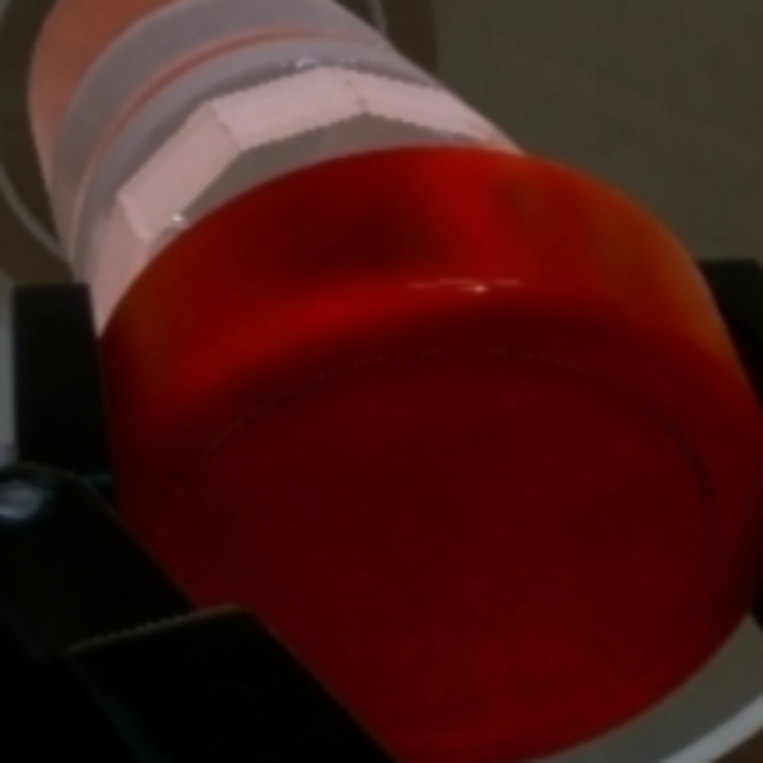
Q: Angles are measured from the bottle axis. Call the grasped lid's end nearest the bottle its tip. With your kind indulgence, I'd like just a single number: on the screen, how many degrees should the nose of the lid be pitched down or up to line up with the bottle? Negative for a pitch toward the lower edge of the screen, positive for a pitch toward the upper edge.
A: -18°
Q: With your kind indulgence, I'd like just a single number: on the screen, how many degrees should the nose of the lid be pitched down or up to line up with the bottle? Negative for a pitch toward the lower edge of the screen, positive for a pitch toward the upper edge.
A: -18°
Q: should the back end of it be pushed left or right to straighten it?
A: right
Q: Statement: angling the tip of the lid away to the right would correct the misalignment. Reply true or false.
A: false
